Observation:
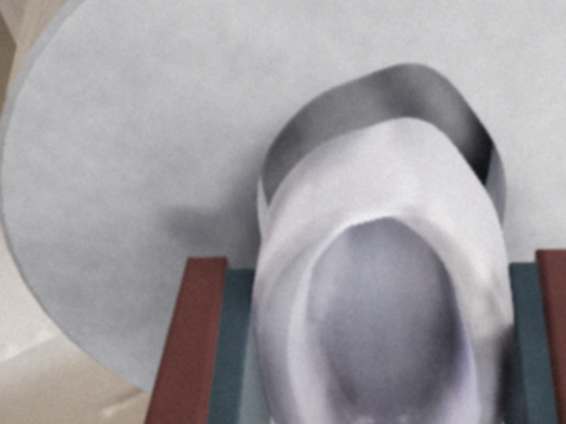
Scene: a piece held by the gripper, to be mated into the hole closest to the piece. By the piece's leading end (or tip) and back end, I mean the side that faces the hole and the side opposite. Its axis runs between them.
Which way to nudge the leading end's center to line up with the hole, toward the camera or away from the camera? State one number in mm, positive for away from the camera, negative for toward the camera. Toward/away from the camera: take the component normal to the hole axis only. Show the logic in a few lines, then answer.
Leading end at [384, 279], hole at [384, 233]
Gap along the axis ≈ 5.7 mm
Pushed straight in, it lands at [381, 245]
Its miss has a component of 11.4 px away from the camera
Scale that way ≈ 5.8 px/mm
Offset = 11.4 / 5.8 = 2.0 mm
So: -2.0

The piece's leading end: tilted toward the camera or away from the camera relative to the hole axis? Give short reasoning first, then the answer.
Leading end at [384, 279]
10 mm back along its center line: [384, 343]
If it were straight, that would be at [392, 344]
The difference has a component of 2.2 px toward the camera
At about 5.57 px/mm, that's 2.2 / 5.57 = 0.4 mm
Its back end leans asin(0.4 / 10) = 2° that way, so its leading end points away from the camera
So: Away

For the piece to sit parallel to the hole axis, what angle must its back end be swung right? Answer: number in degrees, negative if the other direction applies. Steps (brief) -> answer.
Leading end at [384, 279]
10 mm back along its center line: [384, 343]
If it were straight, that would be at [392, 344]
The difference has a component of 7.0 px left
At about 8.86 px/mm, that's 7.0 / 8.86 = 0.8 mm
Its back end leans asin(0.8 / 10) = 5° that way, so its leading end points right
So: 5
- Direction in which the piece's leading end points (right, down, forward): [-0.01, -0.75, 0.66]
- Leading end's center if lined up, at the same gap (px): [388, 267]
